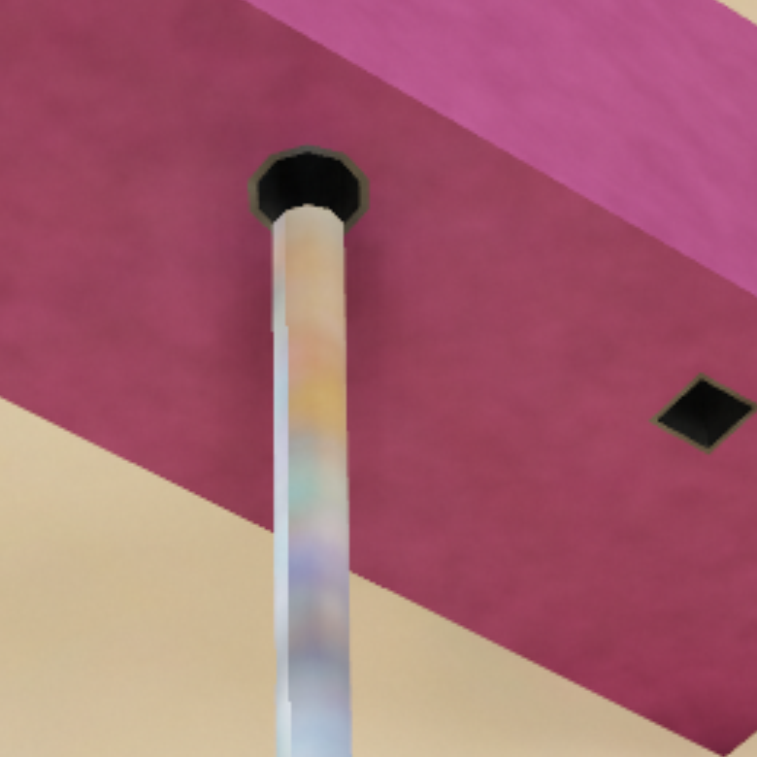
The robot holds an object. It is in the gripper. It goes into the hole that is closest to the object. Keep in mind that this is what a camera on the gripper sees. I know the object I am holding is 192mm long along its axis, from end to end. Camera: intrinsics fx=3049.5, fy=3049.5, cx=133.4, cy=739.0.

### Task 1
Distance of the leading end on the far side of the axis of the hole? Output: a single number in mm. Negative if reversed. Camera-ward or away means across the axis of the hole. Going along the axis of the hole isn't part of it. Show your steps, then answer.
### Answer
Leading end at x=308, y=218, hole at x=308, y=194
Gap along the axis ≈ 1.3 mm
Pushed straight in, it lands at x=308, y=209
Its miss has a component of 14.5 px away from the camera
Scale that way ≈ 8.91 px/mm
Offset = 14.5 / 8.91 = 1.6 mm
Final answer: 1.6

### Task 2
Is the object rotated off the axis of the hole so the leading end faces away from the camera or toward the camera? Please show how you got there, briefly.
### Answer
Leading end at x=308, y=218
50 mm back along its center line: x=313, y=666
If it were straight, that would be at x=308, y=624
The difference has a component of 43.9 px away from the camera
At about 8.69 px/mm, that's 43.9 / 8.69 = 5.1 mm
Its rear end leans asin(5.1 / 50) = 6° that way, so its leading end points toward the camera
Final answer: Toward

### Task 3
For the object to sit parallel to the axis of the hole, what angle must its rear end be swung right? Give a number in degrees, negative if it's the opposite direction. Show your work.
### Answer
Leading end at x=308, y=218
50 mm back along its center line: x=313, y=666
If it were straight, that would be at x=308, y=624
The difference has a component of 4.9 px right
At about 12.69 px/mm, that's 4.9 / 12.69 = 0.4 mm
Its rear end leans asin(0.4 / 50) = 0° that way
Final answer: 0

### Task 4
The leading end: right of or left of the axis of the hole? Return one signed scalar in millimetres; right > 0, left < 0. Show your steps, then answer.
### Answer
Leading end at x=308, y=218, hole at x=308, y=194
Gap along the axis ≈ 1.3 mm
Pushed straight in, it lands at x=308, y=209
Its miss has a component of 0.6 px left
Scale that way ≈ 11.23 px/mm
Offset = 0.6 / 11.23 = 0.1 mm
Final answer: -0.1

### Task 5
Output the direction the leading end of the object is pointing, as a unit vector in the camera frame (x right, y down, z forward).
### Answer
[0.03, -0.81, 0.58]
